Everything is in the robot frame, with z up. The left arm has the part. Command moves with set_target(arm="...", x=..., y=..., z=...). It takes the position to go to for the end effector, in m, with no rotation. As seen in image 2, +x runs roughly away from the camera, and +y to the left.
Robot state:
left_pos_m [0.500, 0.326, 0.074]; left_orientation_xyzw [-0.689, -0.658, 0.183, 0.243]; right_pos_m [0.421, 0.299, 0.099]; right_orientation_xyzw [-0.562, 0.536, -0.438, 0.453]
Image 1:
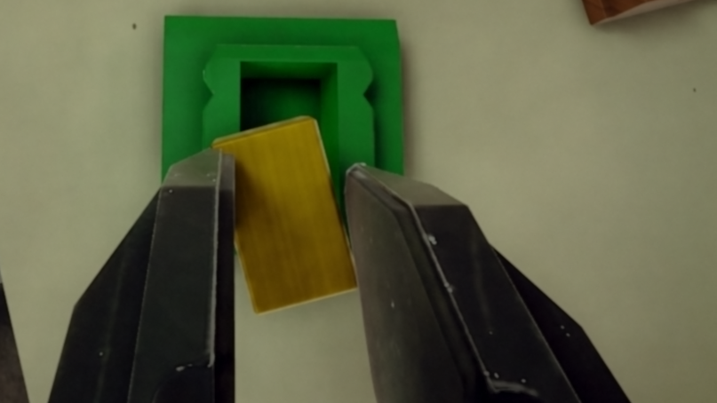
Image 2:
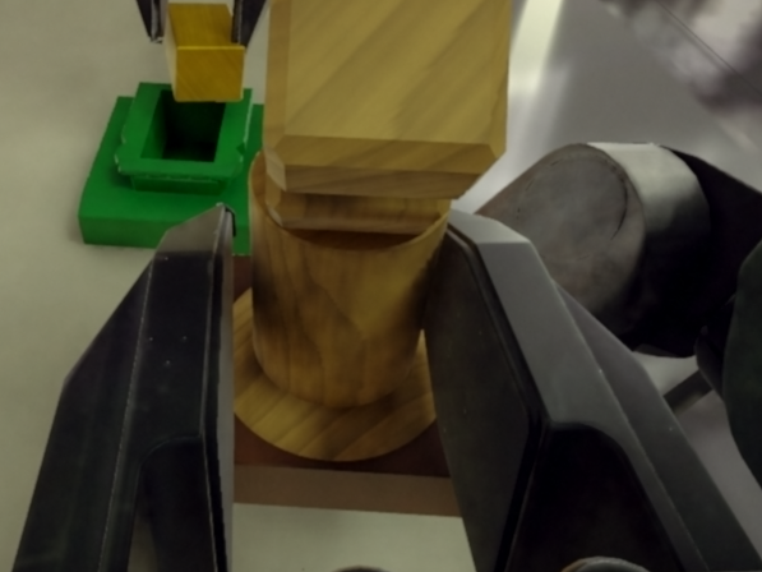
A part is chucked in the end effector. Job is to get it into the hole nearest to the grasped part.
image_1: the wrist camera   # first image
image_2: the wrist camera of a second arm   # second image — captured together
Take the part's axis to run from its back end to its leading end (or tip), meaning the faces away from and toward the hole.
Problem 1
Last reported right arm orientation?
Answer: [-0.562, 0.536, -0.438, 0.453]
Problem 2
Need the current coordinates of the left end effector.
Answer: [0.500, 0.326, 0.074]
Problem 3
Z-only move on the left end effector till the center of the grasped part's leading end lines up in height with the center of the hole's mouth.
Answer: set_target(arm="left", x=0.500, y=0.326, z=0.068)
